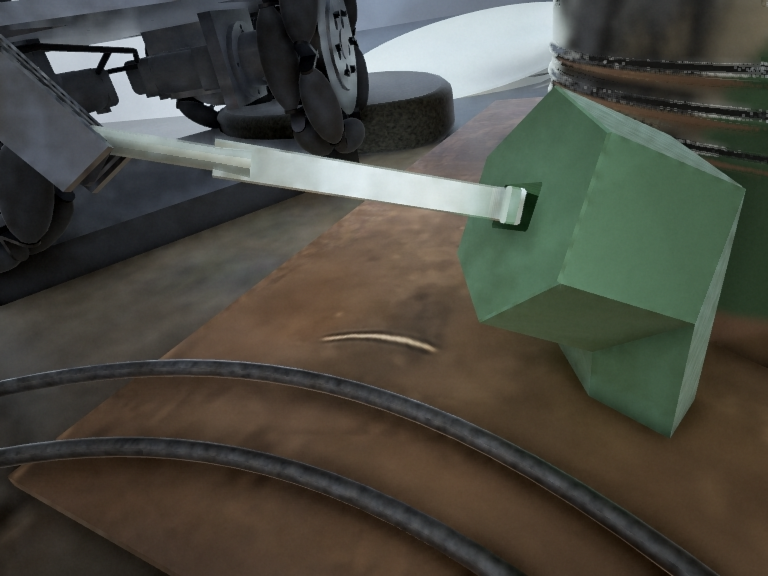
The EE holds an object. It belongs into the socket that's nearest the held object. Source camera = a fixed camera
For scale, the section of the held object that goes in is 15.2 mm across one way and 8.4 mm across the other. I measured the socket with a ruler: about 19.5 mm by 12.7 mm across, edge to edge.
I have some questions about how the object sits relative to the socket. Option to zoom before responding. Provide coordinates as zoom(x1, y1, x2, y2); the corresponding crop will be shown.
zoom(300, 0, 650, 350)
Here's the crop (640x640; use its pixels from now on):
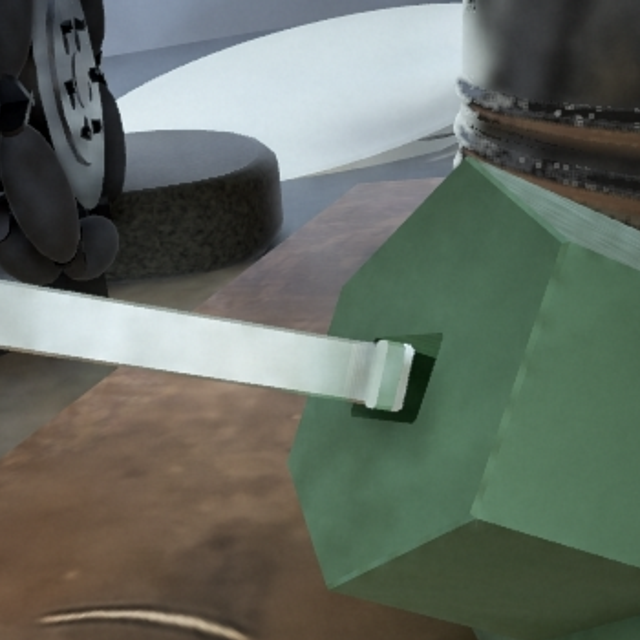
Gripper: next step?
Swing the object's rear end 9° up in the image, pivoting on its leading end. Twist it 3° counterclockwise, as seen from its rear end. Move the object 9.1 mm farther from the camera. Then push it straight in.
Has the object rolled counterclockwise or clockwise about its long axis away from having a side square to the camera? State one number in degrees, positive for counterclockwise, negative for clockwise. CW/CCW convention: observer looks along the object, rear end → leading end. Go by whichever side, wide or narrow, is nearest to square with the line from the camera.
+1
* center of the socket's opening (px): (393, 377)
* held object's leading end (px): (394, 377)
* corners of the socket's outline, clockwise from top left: (374, 337), (444, 332), (414, 424), (349, 416)
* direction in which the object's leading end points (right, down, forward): [0.96, 0.10, 0.24]
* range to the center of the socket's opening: 13.1 cm
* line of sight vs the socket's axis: 62°
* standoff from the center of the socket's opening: 4.6 mm
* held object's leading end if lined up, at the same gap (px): (366, 368)
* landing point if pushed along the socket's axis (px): (423, 387)
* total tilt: 9°
